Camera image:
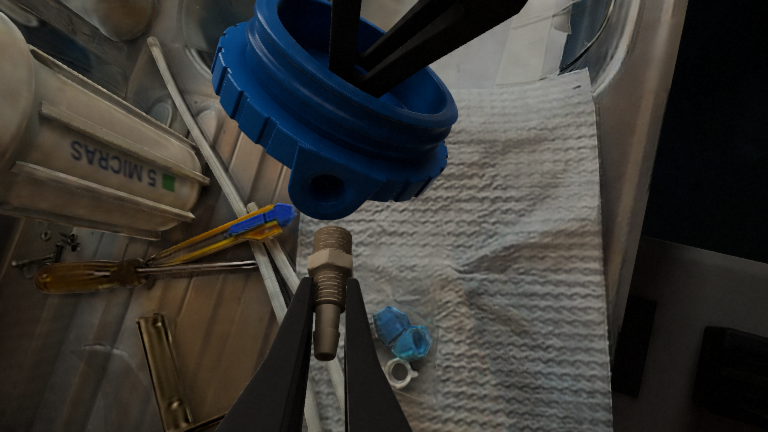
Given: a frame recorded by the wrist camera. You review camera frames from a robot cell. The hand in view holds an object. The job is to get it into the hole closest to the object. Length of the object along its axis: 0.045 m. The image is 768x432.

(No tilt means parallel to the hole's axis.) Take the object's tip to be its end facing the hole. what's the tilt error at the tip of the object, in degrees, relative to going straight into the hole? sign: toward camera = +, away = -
+8°

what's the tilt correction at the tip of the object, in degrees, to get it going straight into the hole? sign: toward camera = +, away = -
-8°

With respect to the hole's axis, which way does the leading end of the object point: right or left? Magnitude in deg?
1° right

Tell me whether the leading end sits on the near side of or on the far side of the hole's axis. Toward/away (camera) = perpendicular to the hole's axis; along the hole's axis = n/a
far side

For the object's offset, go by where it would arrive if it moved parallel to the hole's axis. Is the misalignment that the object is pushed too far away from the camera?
Yes

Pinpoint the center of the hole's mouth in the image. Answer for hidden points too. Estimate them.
[326, 192]

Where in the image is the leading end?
[333, 236]

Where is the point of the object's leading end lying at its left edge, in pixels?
[314, 234]

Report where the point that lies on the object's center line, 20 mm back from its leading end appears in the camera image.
[329, 284]

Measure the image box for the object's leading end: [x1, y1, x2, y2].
[314, 224, 352, 247]

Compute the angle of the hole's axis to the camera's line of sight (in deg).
38

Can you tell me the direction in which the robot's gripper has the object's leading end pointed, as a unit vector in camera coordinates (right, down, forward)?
[-0.02, -0.75, 0.66]

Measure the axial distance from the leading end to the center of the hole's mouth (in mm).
14

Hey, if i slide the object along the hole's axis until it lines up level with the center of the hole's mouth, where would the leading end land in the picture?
[334, 209]

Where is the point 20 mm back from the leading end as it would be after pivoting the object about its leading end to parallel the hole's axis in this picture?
[331, 279]
